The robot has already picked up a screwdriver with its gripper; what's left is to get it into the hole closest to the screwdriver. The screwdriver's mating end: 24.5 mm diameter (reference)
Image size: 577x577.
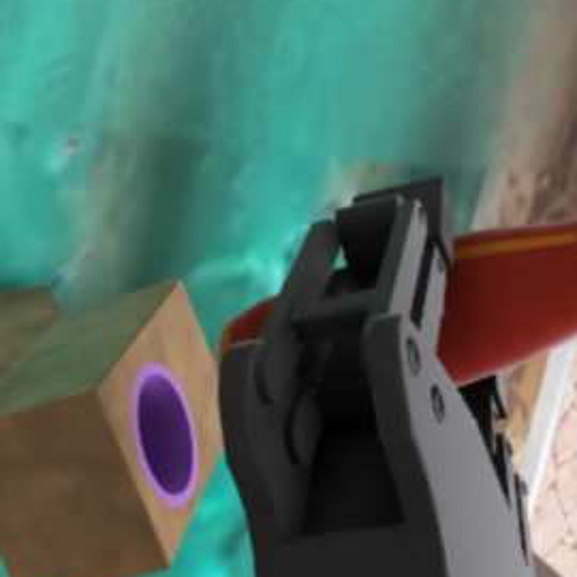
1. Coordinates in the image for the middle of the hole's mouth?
[166, 433]

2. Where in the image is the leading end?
[224, 373]

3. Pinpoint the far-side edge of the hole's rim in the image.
[189, 425]

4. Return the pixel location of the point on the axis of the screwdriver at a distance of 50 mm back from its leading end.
[464, 305]

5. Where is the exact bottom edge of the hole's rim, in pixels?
[180, 494]

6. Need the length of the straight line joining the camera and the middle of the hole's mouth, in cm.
22.2 cm

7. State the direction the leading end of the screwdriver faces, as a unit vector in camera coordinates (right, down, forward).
[-0.93, 0.31, 0.18]

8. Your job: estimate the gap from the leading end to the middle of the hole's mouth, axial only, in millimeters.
22.8 mm

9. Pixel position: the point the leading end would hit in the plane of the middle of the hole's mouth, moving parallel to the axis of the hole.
[124, 401]

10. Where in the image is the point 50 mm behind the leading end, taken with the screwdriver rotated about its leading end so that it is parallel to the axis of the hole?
[463, 305]

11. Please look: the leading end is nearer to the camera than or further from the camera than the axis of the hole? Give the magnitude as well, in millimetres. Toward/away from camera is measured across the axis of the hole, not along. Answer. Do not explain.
nearer, 16.7 mm

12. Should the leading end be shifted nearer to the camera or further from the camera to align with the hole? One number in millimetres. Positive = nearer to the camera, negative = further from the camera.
-16.7

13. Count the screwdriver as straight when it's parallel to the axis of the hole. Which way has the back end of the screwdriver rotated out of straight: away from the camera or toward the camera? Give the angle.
Away from the camera, 2°

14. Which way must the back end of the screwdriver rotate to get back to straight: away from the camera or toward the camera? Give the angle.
Toward the camera, 2°
